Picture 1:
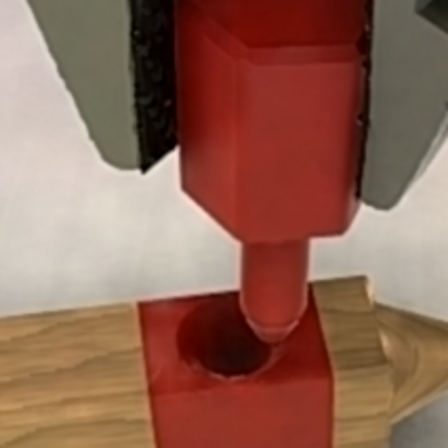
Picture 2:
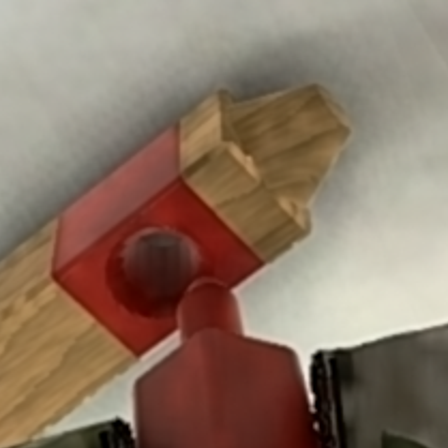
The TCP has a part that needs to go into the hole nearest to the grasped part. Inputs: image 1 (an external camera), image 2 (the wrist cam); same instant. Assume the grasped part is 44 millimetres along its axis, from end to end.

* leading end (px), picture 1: (271, 333)
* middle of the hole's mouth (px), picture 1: (233, 336)
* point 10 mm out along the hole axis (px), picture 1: (229, 272)
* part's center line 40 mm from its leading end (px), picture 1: (285, 31)
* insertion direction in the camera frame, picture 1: [-0.09, 0.68, 0.73]
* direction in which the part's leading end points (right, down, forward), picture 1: [-0.14, 0.65, 0.74]
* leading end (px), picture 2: (205, 287)
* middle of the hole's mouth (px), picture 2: (160, 272)
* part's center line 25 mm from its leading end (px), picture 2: (224, 417)
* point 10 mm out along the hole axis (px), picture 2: (159, 318)
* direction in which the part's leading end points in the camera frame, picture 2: [-0.16, -0.46, 0.87]
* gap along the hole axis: 3.3 mm
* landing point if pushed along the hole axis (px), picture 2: (204, 272)
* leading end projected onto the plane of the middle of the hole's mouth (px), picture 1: (272, 353)

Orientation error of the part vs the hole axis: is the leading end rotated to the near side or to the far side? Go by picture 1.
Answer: far side

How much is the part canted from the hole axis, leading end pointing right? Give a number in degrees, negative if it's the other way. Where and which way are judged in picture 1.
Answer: -3

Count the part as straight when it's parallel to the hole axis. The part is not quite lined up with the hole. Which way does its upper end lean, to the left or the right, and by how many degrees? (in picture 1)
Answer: To the right, 3°

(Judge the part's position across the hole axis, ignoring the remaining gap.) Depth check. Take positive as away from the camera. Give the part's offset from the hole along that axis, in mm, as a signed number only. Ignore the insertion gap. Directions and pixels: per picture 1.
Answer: -3.0

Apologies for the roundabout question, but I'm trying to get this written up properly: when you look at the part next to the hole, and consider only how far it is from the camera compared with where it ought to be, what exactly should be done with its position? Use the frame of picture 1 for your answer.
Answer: Move it farther from the camera
